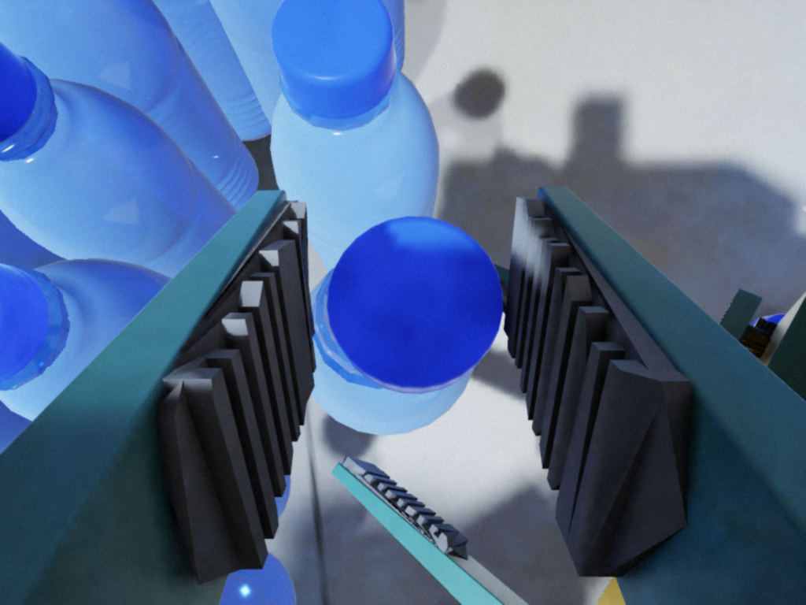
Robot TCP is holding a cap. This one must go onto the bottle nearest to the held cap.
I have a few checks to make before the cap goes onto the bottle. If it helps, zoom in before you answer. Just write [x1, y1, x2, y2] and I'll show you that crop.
[260, 210, 610, 560]
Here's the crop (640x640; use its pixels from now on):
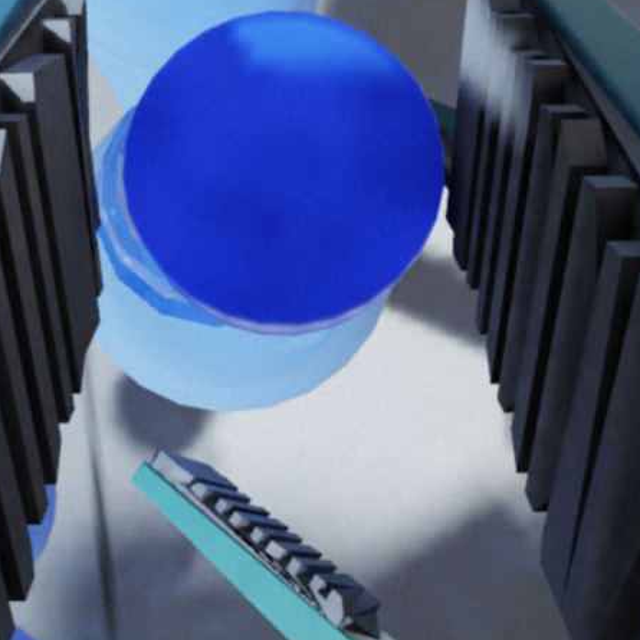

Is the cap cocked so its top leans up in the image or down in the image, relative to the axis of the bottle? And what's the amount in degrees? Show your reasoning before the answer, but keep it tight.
Leading end at [282, 188]
10 mm back along its center line: [283, 167]
If it were straight, that would be at [283, 168]
The difference has a component of 1.6 px up in the image
At about 10.98 px/mm, that's 1.6 / 10.98 = 0.1 mm
Its top leans asin(0.1 / 10) = 1° that way, so its leading end points down in the image
Answer: up, 1°

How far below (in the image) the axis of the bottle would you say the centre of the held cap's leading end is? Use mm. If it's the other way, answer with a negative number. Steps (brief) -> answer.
Leading end at [282, 188], bottle at [209, 178]
Gap along the axis ≈ 9.6 mm
Pushed straight on, it lands at [281, 203]
Its miss has a component of 24.6 px down in the image
Scale that way ≈ 8.91 px/mm
Offset = 24.6 / 8.91 = 2.8 mm
Answer: 2.8

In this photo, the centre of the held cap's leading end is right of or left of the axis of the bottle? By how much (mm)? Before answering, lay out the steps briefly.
Leading end at [282, 188], bottle at [209, 178]
Gap along the axis ≈ 9.6 mm
Pushed straight on, it lands at [281, 203]
Its miss has a component of 71.7 px right
Scale that way ≈ 9.02 px/mm
Offset = 71.7 / 9.02 = 7.9 mm
Answer: right, 7.9 mm
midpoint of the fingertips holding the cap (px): [278, 102]
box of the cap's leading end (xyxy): [137, 49, 427, 335]
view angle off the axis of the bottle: 11°
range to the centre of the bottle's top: 10.2 cm
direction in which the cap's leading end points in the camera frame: [0.01, 0.21, 0.98]
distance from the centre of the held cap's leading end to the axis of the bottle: 8.4 mm
